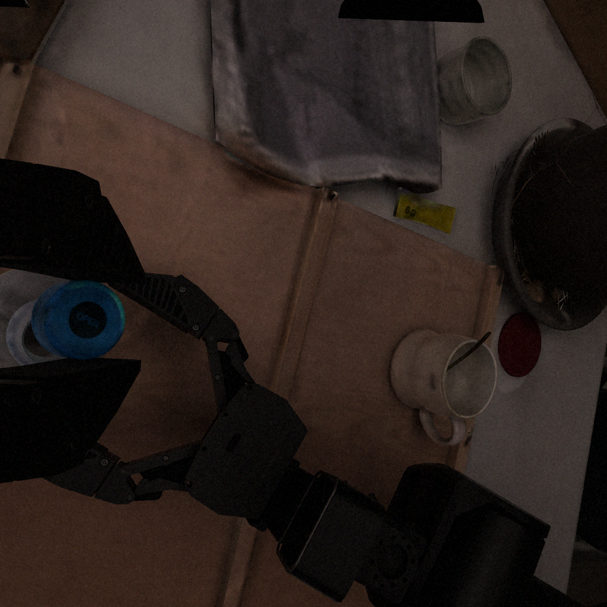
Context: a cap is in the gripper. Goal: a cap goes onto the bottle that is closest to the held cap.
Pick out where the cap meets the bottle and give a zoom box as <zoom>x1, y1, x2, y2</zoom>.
<zoom>0, 220, 190, 410</zoom>
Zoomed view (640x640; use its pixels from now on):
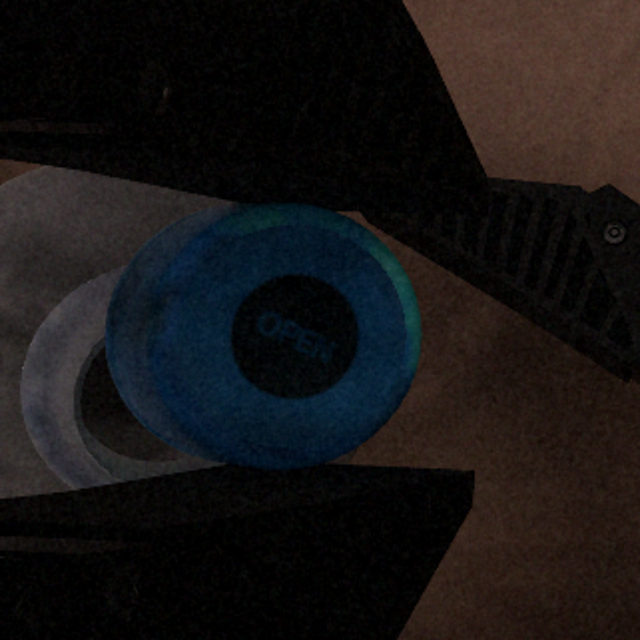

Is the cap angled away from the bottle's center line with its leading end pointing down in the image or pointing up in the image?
down

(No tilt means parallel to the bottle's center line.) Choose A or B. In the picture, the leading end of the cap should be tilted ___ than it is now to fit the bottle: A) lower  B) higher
B

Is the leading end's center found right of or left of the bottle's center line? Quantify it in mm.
right, 6.3 mm

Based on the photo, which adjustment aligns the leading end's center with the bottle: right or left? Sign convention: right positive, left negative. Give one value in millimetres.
-6.3

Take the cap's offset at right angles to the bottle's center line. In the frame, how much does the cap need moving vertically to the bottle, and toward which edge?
8.7 mm, toward the bottom edge

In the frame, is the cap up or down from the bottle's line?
It's up from the line in the frame.

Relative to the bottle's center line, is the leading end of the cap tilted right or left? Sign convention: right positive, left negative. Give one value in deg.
-11

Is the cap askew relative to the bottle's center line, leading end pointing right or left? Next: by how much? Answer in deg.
left, 11°
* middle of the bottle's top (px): (179, 399)
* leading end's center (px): (245, 333)
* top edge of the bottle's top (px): (177, 298)
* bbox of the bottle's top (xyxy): [64, 299, 288, 500]
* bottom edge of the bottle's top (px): (182, 500)
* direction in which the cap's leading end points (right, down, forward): [-0.67, 0.00, 0.74]

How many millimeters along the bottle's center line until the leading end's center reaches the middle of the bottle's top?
Can't tell exactly when looking along the axis: roughly 1 to 26 mm. A look from the side would settle it.
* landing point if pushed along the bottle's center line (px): (233, 327)
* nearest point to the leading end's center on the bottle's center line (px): (189, 409)
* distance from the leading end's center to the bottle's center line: 10.8 mm
